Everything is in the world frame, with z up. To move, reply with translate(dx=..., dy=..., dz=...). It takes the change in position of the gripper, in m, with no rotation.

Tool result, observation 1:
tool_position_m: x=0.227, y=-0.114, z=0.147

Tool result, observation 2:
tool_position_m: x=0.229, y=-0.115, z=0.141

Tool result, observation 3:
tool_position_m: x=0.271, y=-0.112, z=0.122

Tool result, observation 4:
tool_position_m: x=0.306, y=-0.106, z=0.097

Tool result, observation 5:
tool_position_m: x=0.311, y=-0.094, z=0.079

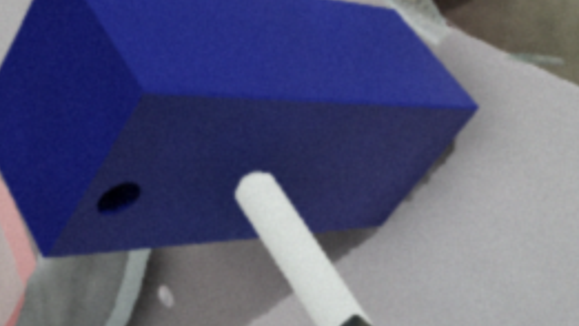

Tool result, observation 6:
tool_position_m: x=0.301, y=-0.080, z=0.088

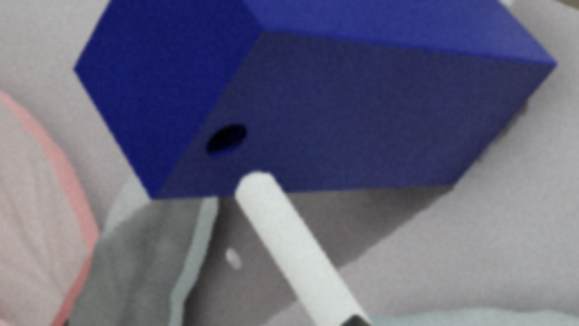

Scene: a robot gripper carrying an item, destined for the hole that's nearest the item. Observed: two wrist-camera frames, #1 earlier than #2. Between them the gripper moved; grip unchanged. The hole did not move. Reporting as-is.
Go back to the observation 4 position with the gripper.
translate(dx=0.005, dy=-0.026, dz=0.009)
